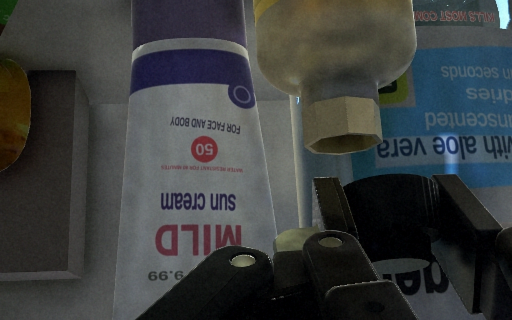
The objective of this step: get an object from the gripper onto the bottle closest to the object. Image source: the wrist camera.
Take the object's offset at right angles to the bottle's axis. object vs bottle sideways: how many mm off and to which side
10.0 mm, right

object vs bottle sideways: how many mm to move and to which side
10.0 mm, left

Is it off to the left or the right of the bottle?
right

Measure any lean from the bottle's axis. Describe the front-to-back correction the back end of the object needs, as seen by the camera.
Leaning away from the camera

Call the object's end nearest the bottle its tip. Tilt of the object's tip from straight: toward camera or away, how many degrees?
Away, 8°

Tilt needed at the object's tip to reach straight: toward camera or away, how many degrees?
Toward, 8°
